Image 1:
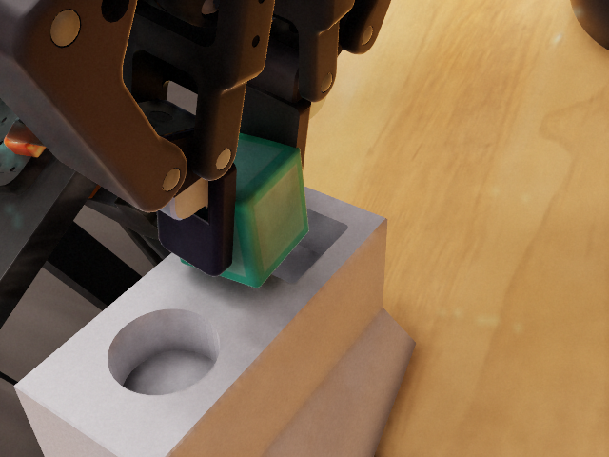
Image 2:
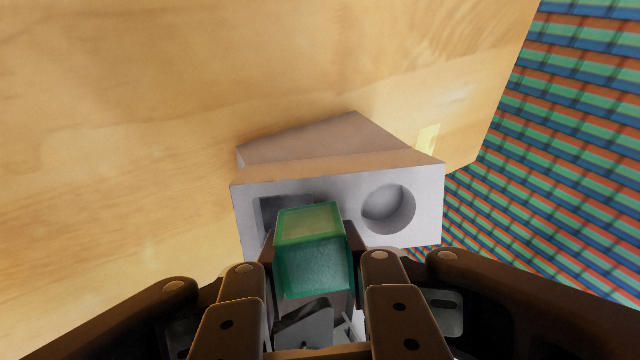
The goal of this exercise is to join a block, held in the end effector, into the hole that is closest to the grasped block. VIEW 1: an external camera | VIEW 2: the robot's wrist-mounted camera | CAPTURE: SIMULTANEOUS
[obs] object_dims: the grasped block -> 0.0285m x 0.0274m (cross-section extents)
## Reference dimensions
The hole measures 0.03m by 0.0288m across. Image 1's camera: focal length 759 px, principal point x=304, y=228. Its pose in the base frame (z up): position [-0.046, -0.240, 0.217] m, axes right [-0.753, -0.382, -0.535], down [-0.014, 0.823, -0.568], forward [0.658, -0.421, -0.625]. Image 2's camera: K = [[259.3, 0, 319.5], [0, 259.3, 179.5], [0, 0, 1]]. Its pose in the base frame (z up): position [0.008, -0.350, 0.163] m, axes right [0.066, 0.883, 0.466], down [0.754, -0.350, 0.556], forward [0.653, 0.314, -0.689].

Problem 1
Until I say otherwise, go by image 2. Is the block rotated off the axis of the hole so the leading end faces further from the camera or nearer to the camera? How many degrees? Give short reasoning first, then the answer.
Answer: If it were straight, the block would be seen about 28° from end-on
It's seen about 33° from end-on
Its tail end leans 33 - 28 = 5° further from the camera, so its leading end points nearer to the camera
Final answer: 5° nearer

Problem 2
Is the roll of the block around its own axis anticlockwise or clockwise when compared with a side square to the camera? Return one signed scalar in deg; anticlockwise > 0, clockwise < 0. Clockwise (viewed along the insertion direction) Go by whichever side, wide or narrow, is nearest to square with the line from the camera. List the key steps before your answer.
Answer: Across its leading end, its midline runs from x=283, y=233 to x=340, y=223
Square to the camera, that would run from x=283, y=230 to x=340, y=226
So it's rolled about 6° anticlockwise
Final answer: 6

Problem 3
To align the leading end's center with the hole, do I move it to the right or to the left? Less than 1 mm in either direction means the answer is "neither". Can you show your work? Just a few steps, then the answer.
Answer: Leading end at x=311, y=228, hole at x=285, y=221
Gap along the axis ≈ 3.3 mm
Pushed straight in, it lands at x=311, y=225
Its miss has a component of 25.8 px to the right
Scale that way ≈ 1.98 px/mm
Offset = 25.8 / 1.98 = 13.0 mm
Final answer: Left

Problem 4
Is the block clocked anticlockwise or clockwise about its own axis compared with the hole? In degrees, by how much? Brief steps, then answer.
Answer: Across its leading end, its midline runs from x=283, y=233 to x=340, y=223
Matched to the hole, that would run from x=283, y=231 to x=340, y=225
So it's rolled about 4° anticlockwise
Final answer: 4° anticlockwise

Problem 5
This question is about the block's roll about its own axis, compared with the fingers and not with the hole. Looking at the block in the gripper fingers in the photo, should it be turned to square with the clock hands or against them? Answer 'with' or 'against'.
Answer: with

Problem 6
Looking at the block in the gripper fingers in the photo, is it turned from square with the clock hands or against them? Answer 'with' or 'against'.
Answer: against

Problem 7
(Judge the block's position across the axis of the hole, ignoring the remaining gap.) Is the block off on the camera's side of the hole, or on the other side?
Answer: the other side

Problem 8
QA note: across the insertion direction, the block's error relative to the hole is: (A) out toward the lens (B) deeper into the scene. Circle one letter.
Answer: B

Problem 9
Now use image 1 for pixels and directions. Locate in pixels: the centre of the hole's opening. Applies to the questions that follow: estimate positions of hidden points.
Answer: x=283, y=236

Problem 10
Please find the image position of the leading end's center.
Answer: x=246, y=247

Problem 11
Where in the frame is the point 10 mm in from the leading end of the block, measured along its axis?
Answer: x=241, y=219

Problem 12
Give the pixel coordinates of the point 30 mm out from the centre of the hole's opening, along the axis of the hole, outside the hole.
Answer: x=278, y=154

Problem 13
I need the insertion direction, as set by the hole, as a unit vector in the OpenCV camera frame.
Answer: [0.03, 0.76, 0.65]

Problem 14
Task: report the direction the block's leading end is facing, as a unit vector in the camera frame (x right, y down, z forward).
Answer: [0.09, 0.79, 0.60]

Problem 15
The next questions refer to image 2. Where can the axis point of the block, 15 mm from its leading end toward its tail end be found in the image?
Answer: x=313, y=247

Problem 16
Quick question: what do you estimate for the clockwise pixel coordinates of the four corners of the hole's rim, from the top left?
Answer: x=251, y=197, x=312, y=191, x=318, y=243, x=260, y=249

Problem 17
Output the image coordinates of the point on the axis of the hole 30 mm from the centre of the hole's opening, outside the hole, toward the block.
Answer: x=281, y=255

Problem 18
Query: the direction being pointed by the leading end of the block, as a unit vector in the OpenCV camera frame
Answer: [-0.07, -0.37, 0.93]

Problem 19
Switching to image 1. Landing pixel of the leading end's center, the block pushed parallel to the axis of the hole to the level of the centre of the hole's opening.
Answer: x=246, y=255
